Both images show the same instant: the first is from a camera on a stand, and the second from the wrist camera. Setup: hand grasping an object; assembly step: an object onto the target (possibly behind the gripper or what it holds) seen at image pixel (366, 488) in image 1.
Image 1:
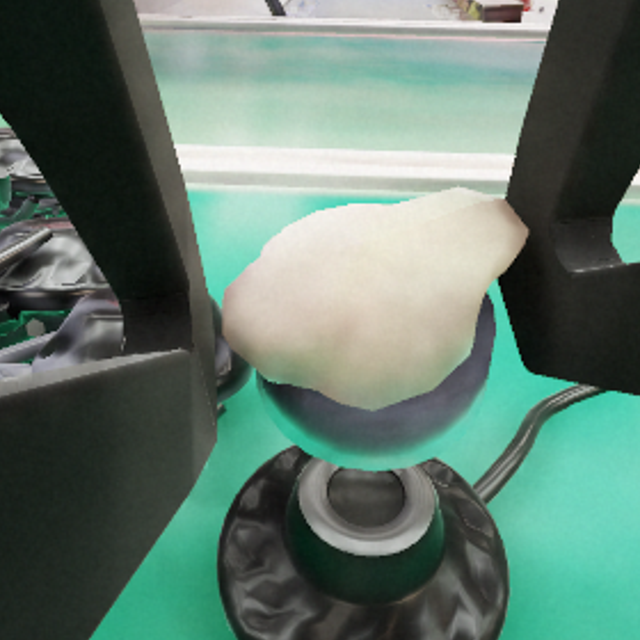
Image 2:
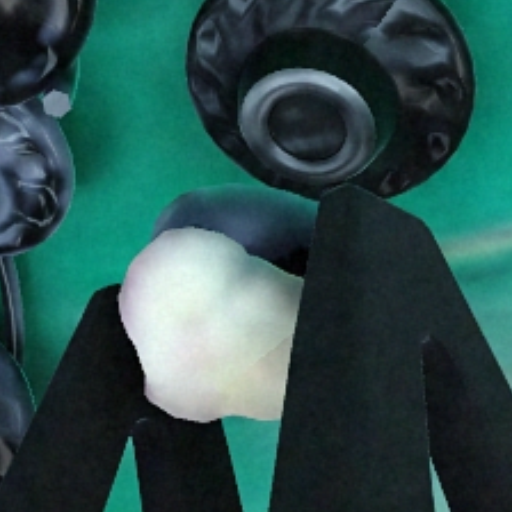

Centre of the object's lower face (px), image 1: (369,362)
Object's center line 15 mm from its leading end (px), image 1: (373,263)
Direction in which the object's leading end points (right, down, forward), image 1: [0.03, 0.74, 0.68]
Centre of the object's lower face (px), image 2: (260,256)
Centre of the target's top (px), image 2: (305,130)
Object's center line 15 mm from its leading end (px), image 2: (234,375)
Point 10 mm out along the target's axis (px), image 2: (288,175)
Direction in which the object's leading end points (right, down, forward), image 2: [0.22, -0.69, 0.68]
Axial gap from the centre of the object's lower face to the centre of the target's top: 22.9 mm
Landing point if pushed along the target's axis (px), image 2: (304,144)
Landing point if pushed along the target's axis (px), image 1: (358,500)
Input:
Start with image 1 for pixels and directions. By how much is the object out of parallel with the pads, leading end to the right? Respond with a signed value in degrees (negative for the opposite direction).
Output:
1
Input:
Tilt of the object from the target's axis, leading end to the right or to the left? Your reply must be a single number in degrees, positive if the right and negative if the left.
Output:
1
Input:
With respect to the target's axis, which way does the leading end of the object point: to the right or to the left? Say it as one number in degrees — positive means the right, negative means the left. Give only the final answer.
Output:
1
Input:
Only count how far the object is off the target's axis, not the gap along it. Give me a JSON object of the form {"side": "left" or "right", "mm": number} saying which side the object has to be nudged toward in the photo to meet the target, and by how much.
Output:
{"side": "right", "mm": 0.9}
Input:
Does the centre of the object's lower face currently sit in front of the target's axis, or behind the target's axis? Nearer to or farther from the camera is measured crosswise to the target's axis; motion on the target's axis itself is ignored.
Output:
In front
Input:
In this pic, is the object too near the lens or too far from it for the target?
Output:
Too near
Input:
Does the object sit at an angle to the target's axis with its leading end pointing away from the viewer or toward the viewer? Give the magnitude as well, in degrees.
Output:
Away, 14°
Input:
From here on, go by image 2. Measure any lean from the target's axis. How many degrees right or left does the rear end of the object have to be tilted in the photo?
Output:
7° left.
